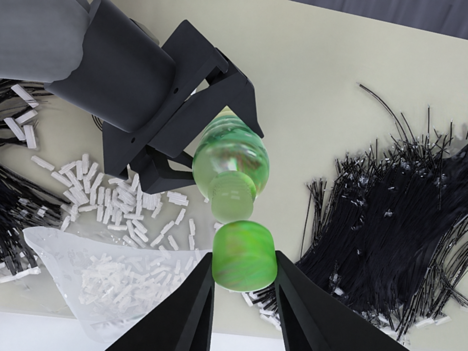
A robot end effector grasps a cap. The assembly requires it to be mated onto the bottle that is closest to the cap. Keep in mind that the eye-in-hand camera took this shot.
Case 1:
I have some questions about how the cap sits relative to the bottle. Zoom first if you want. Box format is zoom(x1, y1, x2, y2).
zoom(170, 160, 290, 280)
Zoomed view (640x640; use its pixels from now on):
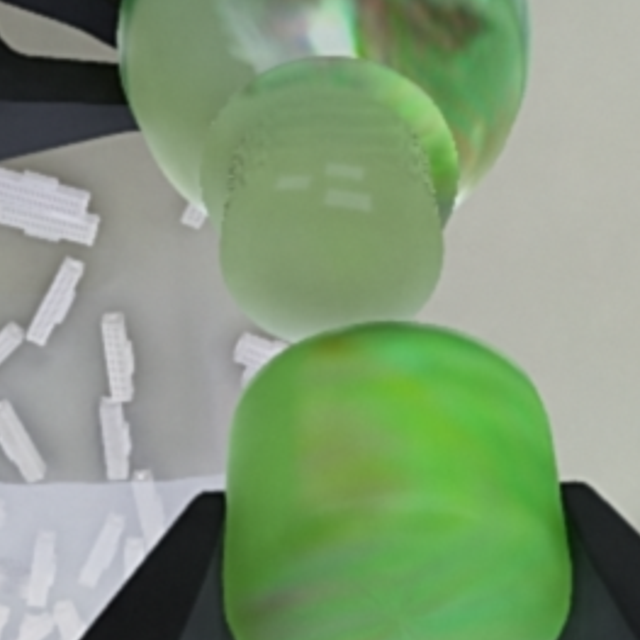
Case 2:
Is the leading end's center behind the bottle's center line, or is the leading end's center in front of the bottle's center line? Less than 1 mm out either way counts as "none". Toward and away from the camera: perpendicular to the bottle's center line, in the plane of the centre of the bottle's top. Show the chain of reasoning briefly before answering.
Leading end at (388, 430), bottle at (331, 255)
Gap along the axis ≈ 20.0 mm
Pushed straight on, it lands at (380, 310)
Its miss has a component of 57.3 px away from the viewer
Scale that way ≈ 7.85 px/mm
Offset = 57.3 / 7.85 = 7.3 mm
Final answer: behind
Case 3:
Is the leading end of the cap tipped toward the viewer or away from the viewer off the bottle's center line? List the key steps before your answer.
If it were straight, the cap would be seen about 39° from end-on
It's seen about 51° from end-on
Its tail end leans 51 - 39 = 12° away from the viewer, so its leading end points toward the viewer
Final answer: toward
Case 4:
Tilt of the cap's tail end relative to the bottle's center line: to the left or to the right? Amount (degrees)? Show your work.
Leading end at (388, 430)
10 mm back along its center line: (392, 521)
If it were straight, that would be at (393, 506)
The difference has a component of 1.1 px to the left
At about 11.39 px/mm, that's 1.1 / 11.39 = 0.1 mm
Its tail end leans asin(0.1 / 10) = 1° that way, so its leading end points to the right
Final answer: 1 deg left
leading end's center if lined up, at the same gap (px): (332, 369)
